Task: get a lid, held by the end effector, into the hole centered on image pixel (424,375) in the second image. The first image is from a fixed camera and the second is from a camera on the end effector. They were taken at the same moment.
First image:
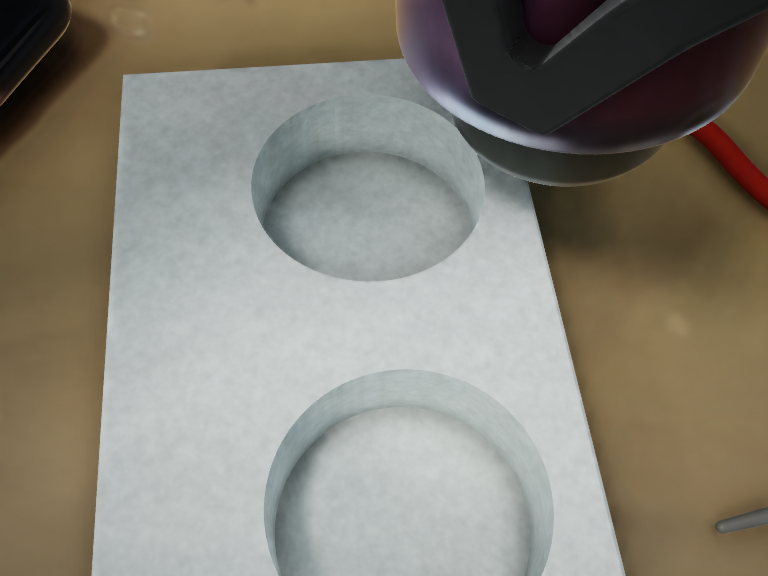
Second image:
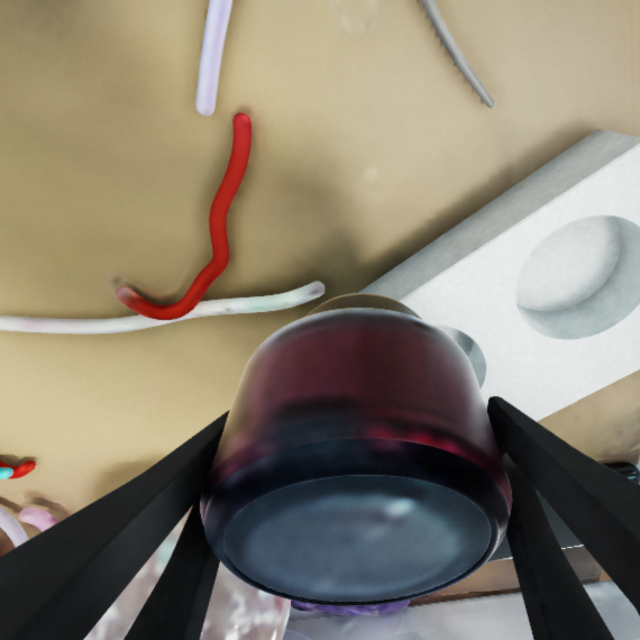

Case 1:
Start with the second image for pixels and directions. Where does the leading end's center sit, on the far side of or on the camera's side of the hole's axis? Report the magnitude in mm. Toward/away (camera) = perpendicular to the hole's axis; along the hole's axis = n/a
Camera's side, 35.4 mm
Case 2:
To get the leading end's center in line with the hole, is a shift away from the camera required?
Yes
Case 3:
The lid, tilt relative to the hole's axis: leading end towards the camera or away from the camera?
Towards
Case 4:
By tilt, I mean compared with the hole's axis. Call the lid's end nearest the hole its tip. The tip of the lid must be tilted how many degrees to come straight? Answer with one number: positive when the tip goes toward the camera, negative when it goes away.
-4°
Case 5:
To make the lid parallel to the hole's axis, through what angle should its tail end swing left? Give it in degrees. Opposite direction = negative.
-1
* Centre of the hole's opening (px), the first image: (368, 181)
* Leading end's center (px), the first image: (557, 108)
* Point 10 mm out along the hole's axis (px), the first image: (369, 154)
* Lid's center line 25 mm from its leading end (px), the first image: (578, 16)
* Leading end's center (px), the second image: (363, 345)
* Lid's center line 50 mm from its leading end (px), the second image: (363, 482)
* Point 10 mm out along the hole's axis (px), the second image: (428, 392)
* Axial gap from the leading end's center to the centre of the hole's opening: 19.5 mm
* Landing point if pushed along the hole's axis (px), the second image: (363, 315)
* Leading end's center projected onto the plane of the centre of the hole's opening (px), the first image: (539, 163)
